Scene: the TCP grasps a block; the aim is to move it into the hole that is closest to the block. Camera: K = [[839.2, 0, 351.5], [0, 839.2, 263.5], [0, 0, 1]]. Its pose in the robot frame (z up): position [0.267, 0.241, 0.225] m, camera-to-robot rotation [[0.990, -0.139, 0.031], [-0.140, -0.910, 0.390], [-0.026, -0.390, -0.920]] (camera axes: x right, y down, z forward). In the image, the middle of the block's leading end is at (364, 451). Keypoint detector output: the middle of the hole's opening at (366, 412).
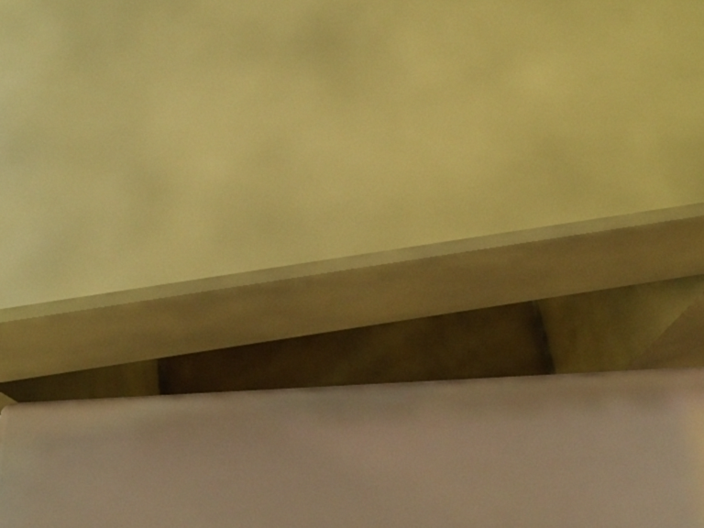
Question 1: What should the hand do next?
Tilt the block's tail end 6° to the right, pivoting on its leading end. Shift the block 2 mm away from the viewer. Then guide it straight in.
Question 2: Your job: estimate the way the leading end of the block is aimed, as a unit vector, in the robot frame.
[0.09, 1.00, 0.00]
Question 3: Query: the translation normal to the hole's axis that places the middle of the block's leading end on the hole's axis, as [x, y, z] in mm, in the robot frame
[1.0, 0.0, -1.7]
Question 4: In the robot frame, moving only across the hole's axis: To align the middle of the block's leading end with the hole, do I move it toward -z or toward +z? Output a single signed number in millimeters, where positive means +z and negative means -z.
-2
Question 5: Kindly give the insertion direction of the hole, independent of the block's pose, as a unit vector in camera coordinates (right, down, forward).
[-0.15, -0.91, 0.39]
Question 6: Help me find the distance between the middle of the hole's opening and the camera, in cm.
10.0 cm
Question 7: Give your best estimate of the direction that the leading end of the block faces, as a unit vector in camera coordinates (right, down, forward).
[-0.05, -0.92, 0.39]
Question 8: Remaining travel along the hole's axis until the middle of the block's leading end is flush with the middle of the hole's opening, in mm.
5 mm
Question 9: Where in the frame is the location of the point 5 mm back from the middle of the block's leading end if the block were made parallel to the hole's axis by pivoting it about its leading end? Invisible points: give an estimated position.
(371, 496)
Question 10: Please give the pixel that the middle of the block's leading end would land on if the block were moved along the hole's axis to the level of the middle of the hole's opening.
(357, 410)
